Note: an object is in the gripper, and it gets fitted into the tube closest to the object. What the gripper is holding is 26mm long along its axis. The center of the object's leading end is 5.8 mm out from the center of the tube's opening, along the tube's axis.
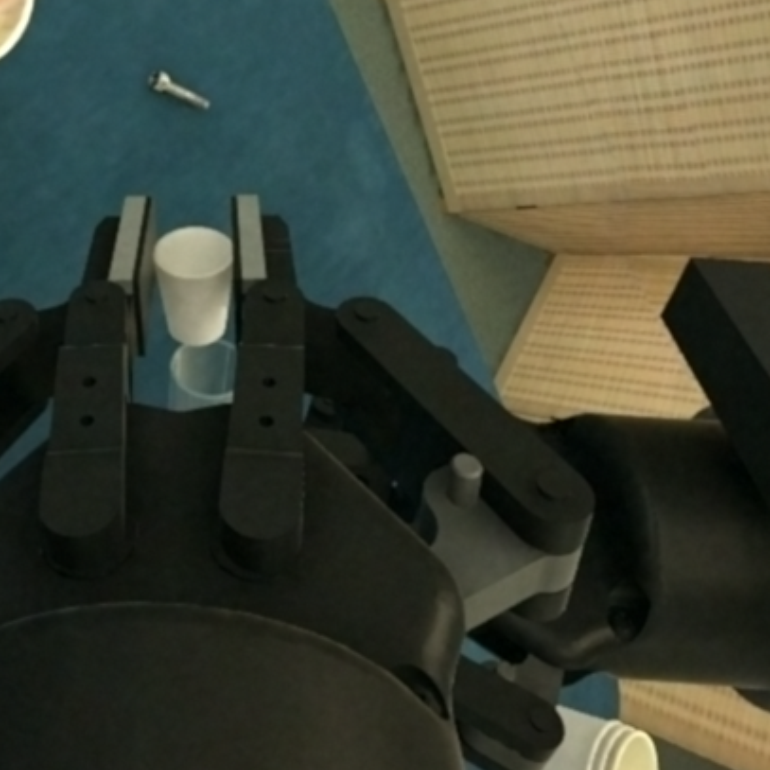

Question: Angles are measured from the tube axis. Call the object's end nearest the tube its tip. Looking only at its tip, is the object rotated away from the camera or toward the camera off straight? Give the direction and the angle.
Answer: Toward the camera, 2.3°
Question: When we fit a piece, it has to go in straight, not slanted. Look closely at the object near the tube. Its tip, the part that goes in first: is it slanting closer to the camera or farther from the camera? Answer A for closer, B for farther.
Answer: A
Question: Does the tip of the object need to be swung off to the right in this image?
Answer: No.
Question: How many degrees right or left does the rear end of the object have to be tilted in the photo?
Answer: 5.4° right.
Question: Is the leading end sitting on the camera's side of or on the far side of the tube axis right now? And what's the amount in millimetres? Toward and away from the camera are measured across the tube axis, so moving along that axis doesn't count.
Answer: Far side, 7.8 mm
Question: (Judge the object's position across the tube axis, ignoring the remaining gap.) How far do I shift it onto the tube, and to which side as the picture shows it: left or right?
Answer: 4.6 mm to the right
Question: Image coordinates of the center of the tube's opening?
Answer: (210, 365)
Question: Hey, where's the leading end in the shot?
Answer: (196, 327)
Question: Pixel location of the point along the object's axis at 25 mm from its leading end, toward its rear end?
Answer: (194, 254)
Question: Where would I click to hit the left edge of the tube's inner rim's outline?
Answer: (175, 361)
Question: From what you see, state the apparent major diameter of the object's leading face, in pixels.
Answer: 57 px
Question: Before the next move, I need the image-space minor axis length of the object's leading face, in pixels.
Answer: 40 px
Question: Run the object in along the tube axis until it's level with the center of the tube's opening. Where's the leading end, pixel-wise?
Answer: (195, 342)
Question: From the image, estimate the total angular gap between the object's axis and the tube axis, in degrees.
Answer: 5.8°
